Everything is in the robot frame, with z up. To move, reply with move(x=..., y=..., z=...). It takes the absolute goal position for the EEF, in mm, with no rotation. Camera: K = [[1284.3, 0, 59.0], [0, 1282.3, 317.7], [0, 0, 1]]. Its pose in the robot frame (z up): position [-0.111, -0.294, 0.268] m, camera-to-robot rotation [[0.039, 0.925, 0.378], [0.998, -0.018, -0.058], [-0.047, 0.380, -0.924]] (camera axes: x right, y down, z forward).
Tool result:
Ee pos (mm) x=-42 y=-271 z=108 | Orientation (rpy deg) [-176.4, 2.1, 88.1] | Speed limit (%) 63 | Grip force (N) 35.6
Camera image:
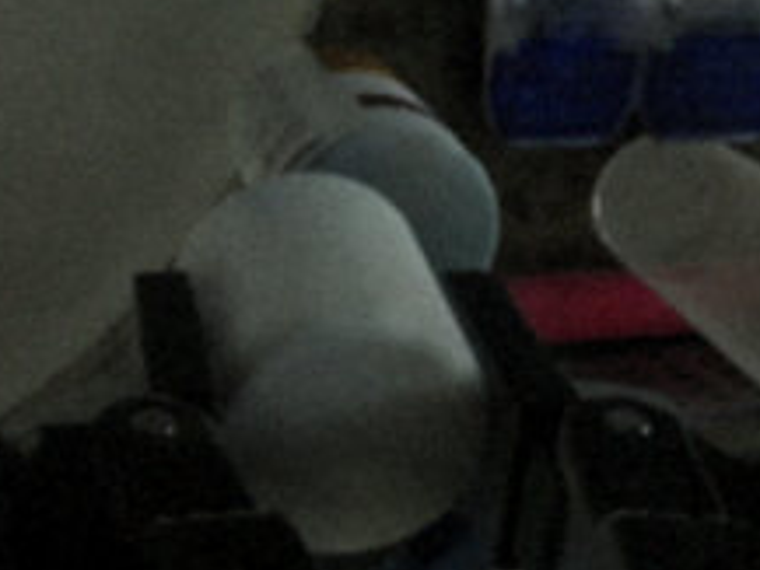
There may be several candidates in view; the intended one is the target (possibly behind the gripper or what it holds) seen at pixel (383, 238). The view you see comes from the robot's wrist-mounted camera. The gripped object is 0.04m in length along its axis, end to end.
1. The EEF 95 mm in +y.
move(x=-42, y=-176, z=108)
